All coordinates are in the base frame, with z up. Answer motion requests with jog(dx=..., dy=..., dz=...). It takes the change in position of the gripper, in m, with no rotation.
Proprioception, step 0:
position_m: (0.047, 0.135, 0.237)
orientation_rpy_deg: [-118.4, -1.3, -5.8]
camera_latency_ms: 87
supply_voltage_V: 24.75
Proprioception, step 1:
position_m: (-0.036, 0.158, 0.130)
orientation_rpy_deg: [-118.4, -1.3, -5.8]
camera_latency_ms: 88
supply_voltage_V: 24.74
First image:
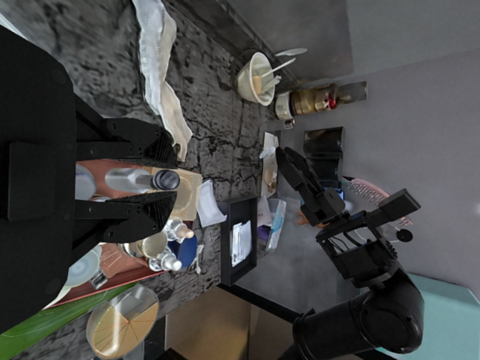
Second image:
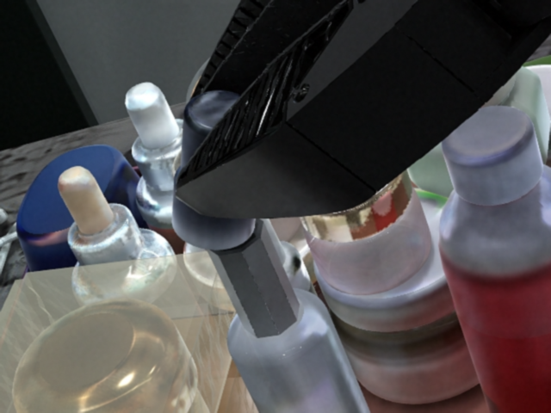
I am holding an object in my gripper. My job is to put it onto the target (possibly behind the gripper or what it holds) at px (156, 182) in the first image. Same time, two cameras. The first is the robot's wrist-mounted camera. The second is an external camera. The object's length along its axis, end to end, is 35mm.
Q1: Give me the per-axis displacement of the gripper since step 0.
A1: (-0.083, 0.023, -0.107)
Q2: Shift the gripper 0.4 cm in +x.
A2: jog(dx=0.004, dy=0.000, dz=0.000)
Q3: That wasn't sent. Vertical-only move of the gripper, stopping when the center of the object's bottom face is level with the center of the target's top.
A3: jog(dx=0.000, dy=0.000, dz=-0.008)
